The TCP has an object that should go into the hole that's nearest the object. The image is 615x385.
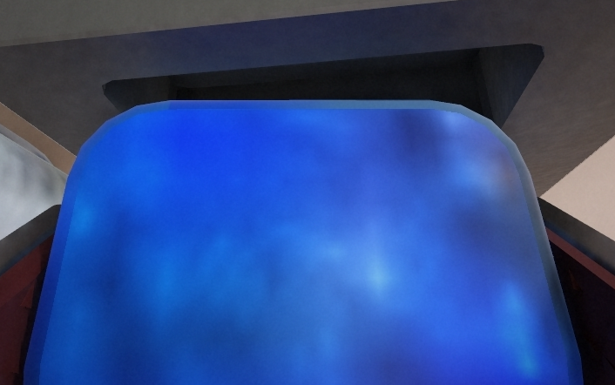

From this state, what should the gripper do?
Turn the object 8.3 degrees counterclockwise, as seen from its rear end. Move the object 3.5 mm right. Then slide it straight in.
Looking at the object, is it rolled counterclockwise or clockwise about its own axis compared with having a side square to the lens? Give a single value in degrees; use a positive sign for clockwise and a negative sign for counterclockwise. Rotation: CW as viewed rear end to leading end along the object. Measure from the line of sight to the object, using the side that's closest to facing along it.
2.1
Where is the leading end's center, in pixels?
(297, 135)
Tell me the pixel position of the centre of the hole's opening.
(317, 117)
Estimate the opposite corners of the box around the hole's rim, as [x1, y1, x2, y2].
[88, 40, 561, 164]
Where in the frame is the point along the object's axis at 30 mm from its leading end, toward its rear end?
(301, 314)
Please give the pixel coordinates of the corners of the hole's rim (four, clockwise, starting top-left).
(88, 82), (561, 40), (491, 143), (168, 164)
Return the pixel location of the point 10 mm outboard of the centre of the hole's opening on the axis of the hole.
(319, 168)
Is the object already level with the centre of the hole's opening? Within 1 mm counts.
no
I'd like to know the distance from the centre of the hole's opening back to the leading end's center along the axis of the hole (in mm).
3.3 mm
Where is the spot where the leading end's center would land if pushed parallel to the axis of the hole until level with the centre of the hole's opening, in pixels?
(297, 118)
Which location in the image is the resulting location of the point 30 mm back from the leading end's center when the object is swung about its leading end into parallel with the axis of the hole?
(300, 314)
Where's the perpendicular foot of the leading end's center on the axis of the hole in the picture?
(317, 133)
